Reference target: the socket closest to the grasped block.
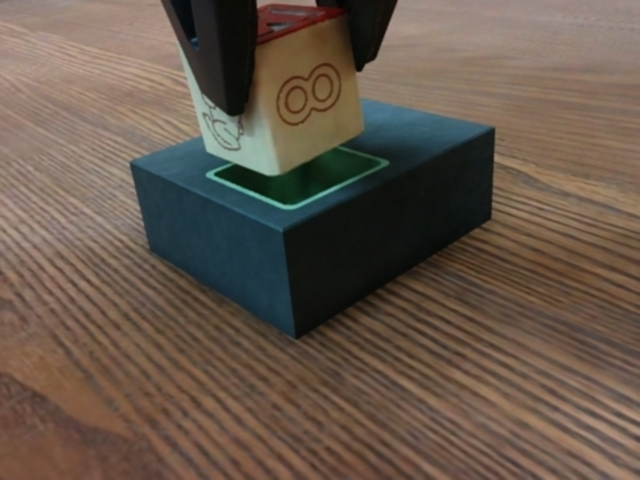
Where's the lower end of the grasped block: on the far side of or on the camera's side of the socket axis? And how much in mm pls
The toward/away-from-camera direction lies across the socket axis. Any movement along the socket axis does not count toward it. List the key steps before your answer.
Bottom at (284, 142), socket at (296, 168)
Gap along the axis ≈ 7.1 mm
Pushed straight in, it lands at (287, 168)
Its miss has a component of 0.7 px away from the camera
Scale that way ≈ 1.48 px/mm
Offset = 0.7 / 1.48 = 0.5 mm
Answer: 0.5 mm to the far side

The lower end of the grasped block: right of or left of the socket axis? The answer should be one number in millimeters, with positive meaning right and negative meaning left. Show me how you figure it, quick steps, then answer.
Bottom at (284, 142), socket at (296, 168)
Gap along the axis ≈ 7.1 mm
Pushed straight in, it lands at (287, 168)
Its miss has a component of 8.9 px left
Scale that way ≈ 3.87 px/mm
Offset = 8.9 / 3.87 = 2.3 mm
Answer: -2.3

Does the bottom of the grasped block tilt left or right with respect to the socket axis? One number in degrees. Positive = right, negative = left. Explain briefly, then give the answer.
Bottom at (284, 142)
30 mm back along its center line: (260, 23)
If it were straight, that would be at (270, 20)
The difference has a component of 10.8 px left
At about 4.33 px/mm, that's 10.8 / 4.33 = 2.5 mm
Its tail end leans asin(2.5 / 30) = 5° that way, so its bottom points right
Answer: 5

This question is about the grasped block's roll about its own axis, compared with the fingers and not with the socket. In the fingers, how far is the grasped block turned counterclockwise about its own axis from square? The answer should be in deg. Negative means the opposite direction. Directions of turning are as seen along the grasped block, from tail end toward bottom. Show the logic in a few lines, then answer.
Across its bottom, its midline runs from (237, 165) to (328, 121)
Square in the fingers, that would run from (231, 163) to (334, 123)
So it's rolled about 11° counterclockwise
Answer: 11

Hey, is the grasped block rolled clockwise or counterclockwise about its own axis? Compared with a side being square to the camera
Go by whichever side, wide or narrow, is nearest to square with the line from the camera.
counterclockwise

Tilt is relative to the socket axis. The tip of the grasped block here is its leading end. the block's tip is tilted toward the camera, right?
no
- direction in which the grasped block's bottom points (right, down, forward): [0.16, 0.85, 0.51]
